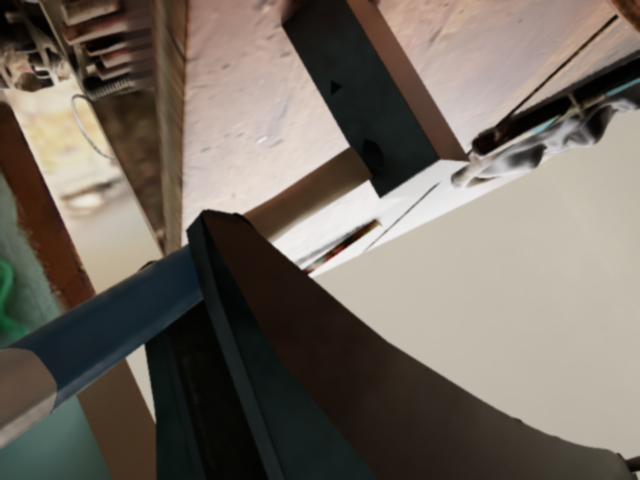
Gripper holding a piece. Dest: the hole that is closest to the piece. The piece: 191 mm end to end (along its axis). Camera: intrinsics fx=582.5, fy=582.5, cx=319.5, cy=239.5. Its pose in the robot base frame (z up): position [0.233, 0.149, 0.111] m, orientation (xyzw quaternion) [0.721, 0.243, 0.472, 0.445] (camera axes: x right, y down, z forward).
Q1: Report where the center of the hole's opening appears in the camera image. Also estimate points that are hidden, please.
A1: (373, 154)

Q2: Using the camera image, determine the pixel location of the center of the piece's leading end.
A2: (362, 161)

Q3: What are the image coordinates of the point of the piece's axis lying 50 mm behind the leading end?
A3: (312, 193)

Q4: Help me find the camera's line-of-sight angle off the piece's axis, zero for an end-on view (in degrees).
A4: 19 degrees

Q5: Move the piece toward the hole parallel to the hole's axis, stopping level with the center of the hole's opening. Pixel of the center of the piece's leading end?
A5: (364, 161)

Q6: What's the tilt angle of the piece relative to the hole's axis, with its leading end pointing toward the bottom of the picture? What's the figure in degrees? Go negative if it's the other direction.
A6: -11

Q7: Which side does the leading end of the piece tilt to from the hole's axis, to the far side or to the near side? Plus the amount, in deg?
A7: Far side, 9 degrees

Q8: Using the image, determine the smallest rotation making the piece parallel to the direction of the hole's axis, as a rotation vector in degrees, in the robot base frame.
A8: [1, -14, 1]

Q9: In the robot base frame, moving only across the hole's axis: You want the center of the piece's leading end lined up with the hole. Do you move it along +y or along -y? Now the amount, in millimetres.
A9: +y, 4 mm

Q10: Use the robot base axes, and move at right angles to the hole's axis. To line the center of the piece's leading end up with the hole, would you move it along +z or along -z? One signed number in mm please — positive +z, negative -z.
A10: 0

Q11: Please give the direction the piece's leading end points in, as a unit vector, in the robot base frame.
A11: [0.97, 0.04, -0.25]

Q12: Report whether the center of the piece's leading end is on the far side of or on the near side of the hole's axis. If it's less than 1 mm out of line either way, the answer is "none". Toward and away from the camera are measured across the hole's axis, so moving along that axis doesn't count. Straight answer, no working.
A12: Far side

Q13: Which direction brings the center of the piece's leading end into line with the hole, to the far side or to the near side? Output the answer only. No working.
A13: Near side

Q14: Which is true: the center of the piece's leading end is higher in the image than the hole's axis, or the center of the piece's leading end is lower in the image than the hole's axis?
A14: Lower
